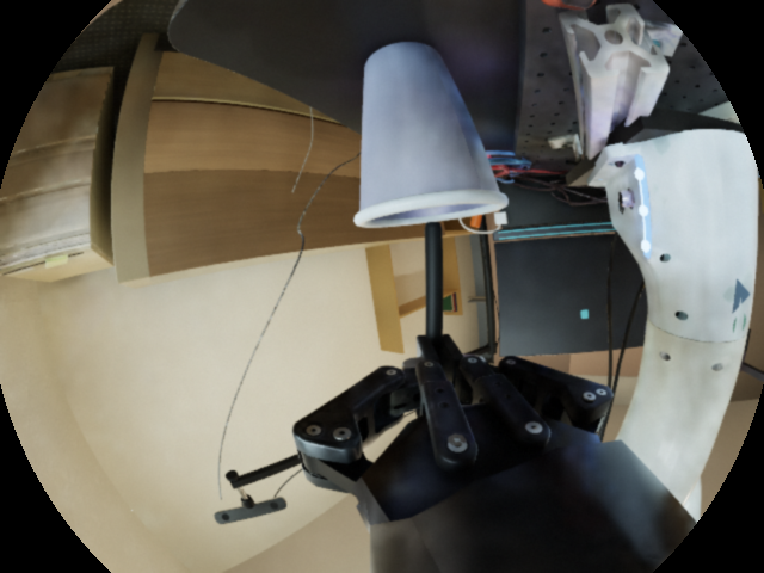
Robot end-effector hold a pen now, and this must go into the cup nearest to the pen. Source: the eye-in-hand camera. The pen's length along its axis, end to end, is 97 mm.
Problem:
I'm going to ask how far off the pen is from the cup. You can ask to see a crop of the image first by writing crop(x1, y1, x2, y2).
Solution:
crop(290, 120, 530, 360)
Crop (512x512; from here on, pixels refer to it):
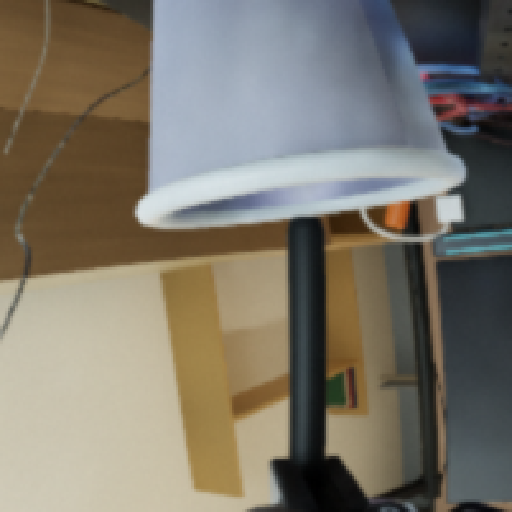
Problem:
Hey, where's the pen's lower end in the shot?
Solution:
[305, 218]
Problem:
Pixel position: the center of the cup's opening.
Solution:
[303, 204]
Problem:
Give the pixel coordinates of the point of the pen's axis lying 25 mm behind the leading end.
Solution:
[307, 306]
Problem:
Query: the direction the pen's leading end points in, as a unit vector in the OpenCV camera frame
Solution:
[-0.02, -1.00, -0.08]
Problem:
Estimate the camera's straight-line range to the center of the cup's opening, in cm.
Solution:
15.8 cm
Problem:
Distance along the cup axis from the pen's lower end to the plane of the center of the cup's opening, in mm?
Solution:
3 mm
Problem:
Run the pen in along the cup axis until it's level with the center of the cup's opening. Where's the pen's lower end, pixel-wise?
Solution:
[303, 207]
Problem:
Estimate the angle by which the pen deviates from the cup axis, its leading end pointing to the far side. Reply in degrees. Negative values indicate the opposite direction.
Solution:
4
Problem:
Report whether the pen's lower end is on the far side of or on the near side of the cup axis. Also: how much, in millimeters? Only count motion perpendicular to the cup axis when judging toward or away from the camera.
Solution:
Can't tell exactly from this view: somewhere between 12 mm to the near side and 17 mm to the far side. A closer look or another angle would help.
